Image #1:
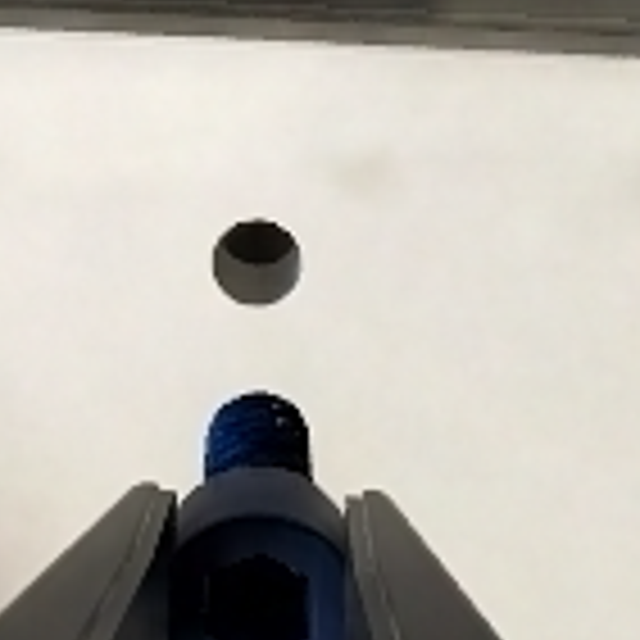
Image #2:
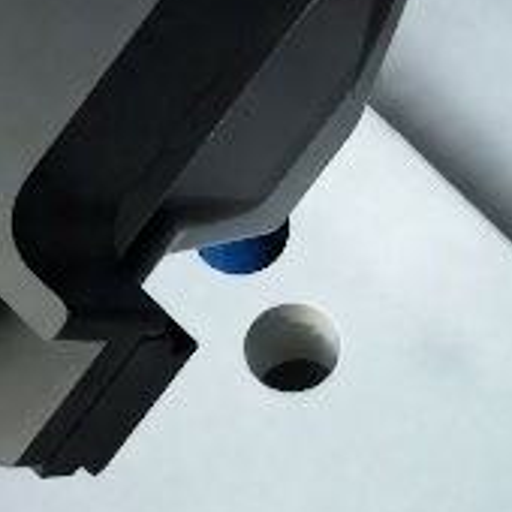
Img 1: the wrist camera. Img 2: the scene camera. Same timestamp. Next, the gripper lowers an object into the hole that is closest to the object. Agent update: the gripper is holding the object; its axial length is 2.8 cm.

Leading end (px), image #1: (257,437)
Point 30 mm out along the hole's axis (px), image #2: (276,213)
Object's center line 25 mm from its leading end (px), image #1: (257,584)
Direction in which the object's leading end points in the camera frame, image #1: [0.02, -0.21, 0.98]
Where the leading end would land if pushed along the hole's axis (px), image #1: (261,305)
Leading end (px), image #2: (241,231)
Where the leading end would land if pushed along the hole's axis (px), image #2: (262,381)
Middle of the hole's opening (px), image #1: (257,263)
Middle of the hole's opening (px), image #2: (292,346)
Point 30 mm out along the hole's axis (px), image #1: (252,368)
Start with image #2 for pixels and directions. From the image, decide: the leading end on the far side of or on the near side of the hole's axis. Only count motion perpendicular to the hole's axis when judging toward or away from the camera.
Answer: Near side
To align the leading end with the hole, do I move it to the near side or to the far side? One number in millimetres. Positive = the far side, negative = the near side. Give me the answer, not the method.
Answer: 3
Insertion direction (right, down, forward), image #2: [0.03, 0.40, 0.92]
